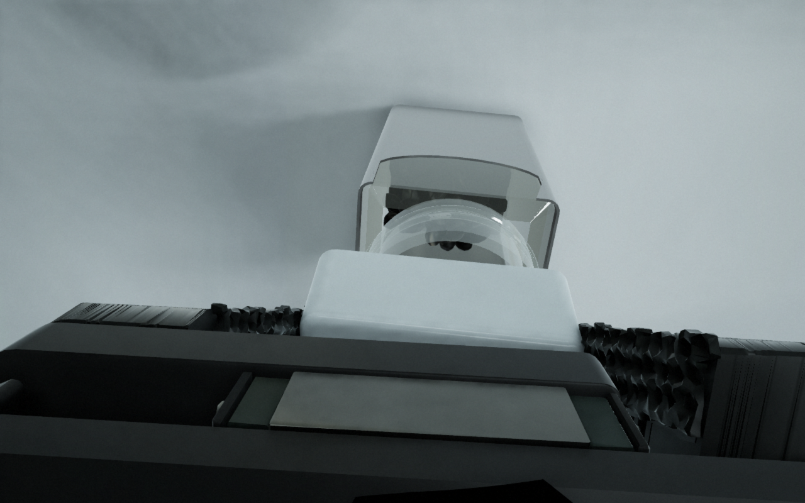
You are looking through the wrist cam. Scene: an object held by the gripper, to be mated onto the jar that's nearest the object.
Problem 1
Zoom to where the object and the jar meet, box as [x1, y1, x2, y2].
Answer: [230, 100, 630, 500]
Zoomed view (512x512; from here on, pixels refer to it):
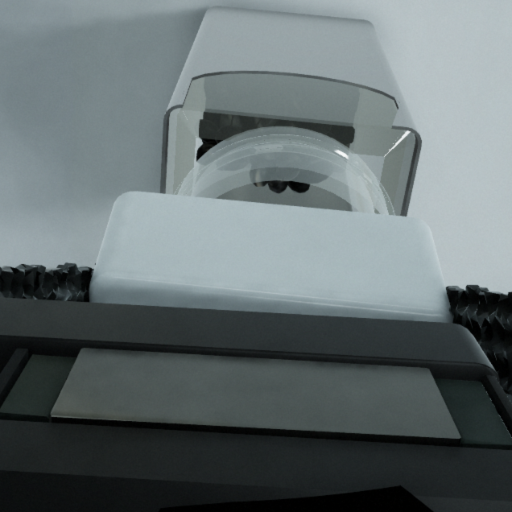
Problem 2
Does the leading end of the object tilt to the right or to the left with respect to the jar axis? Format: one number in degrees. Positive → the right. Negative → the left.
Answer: -1
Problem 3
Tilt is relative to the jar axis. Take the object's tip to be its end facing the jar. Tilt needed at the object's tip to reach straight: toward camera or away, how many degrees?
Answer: Away, 9°
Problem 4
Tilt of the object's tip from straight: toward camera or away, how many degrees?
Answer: Toward, 9°
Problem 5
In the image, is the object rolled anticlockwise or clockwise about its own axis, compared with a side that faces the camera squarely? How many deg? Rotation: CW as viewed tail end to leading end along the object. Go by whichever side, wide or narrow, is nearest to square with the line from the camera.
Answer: clockwise, 4 degrees
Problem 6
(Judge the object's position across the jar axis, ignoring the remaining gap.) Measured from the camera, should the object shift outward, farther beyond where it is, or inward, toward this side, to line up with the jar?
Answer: Inward
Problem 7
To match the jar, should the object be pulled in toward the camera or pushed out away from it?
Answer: Pulled in
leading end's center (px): (258, 319)
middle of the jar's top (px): (278, 276)
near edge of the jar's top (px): (283, 166)
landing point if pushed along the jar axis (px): (260, 287)
